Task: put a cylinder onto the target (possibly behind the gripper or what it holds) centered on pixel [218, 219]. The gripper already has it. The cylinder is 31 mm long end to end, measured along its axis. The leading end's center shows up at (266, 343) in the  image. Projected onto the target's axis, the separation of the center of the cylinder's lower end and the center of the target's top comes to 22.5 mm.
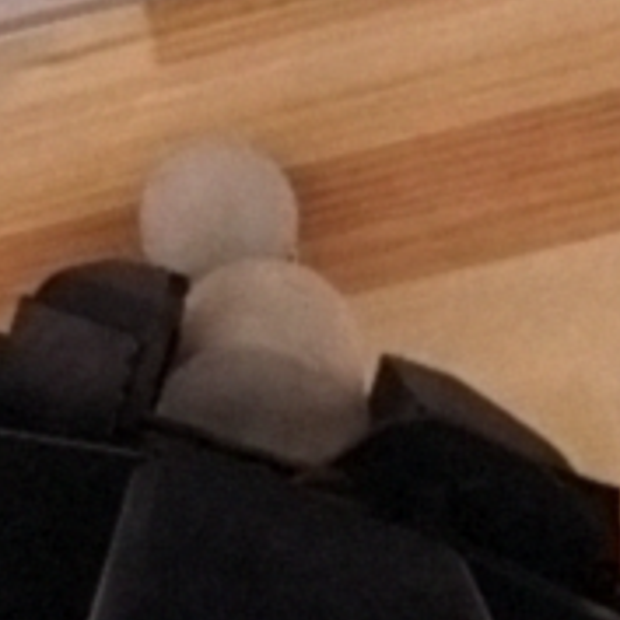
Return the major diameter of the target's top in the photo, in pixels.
162

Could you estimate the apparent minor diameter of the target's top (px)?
158

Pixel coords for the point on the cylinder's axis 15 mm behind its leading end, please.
(262, 390)

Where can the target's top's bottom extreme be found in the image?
(218, 302)

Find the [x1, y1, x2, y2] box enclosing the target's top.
[138, 139, 298, 301]

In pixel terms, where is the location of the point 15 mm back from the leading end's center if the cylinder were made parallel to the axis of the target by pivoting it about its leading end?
(264, 352)

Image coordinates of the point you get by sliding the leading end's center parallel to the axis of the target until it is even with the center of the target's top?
(268, 332)

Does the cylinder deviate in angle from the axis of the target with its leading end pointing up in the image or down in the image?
up

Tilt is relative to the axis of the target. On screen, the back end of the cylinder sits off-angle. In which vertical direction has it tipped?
Down

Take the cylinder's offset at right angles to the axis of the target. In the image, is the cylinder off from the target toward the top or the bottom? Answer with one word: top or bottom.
bottom

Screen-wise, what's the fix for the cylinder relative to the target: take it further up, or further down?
Take it further up on the screen.
